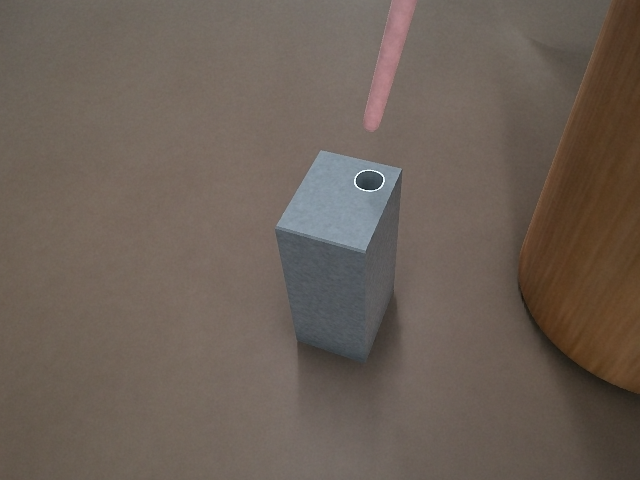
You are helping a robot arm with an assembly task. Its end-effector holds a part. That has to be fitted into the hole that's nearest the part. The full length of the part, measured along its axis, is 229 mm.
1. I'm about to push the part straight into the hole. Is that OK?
No. Swing the part's top 12.2 degrees left and 3.7 degrees closer to the camera, pivoting on its lower end. Then guide it straight in.
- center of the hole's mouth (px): (369, 180)
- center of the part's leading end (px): (369, 130)
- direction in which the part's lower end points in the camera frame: [-0.15, 0.66, 0.74]
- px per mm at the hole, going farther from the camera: 2.7
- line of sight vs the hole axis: 45.1 degrees
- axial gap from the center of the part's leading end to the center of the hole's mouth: 17.2 mm
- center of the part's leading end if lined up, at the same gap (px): (369, 129)
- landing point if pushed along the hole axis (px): (368, 180)
